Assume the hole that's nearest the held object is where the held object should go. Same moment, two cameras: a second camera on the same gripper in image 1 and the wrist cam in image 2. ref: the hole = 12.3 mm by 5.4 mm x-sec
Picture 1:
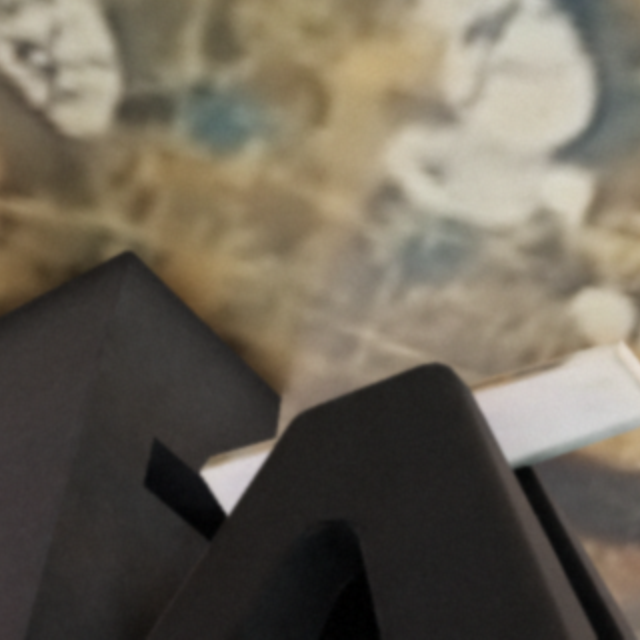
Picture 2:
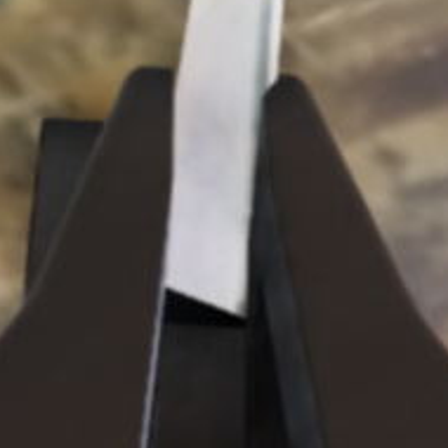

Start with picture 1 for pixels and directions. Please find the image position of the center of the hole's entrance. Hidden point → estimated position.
(193, 499)

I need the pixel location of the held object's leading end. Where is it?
(232, 509)

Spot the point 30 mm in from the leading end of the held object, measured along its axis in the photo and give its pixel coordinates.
(552, 406)

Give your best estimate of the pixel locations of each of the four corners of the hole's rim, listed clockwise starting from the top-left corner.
(154, 436), (239, 511), (232, 560), (143, 485)

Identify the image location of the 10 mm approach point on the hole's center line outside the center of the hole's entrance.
(284, 464)

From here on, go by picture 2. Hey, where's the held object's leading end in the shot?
(200, 288)

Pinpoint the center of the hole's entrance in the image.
(191, 298)

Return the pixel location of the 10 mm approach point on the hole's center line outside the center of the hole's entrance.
(198, 219)

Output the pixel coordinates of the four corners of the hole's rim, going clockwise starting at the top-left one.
(120, 268), (264, 277), (264, 329), (117, 320)

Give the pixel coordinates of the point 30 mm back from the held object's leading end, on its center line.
(231, 33)

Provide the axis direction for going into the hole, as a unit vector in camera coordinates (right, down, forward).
[-0.04, 0.81, 0.59]

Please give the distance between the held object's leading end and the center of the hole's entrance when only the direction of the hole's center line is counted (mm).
4 mm

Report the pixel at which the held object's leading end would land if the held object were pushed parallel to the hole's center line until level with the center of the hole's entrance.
(196, 322)

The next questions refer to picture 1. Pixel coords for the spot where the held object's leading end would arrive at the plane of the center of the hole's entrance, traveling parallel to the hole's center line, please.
(193, 523)

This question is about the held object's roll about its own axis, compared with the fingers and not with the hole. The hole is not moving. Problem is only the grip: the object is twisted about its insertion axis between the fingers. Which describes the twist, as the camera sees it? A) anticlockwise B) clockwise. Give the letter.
B

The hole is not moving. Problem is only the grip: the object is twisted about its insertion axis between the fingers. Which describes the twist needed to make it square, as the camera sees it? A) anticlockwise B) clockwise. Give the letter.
A

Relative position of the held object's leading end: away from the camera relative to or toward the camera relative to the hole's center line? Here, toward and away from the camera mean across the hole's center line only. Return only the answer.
Toward

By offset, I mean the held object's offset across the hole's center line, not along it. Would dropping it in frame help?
No

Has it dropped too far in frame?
Yes

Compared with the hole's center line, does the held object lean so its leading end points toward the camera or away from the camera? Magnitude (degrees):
Away, 1°

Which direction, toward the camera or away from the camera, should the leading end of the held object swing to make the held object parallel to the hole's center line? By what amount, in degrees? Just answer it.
Toward, 1°

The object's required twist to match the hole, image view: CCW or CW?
CCW

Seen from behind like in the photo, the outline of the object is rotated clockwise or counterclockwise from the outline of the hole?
clockwise
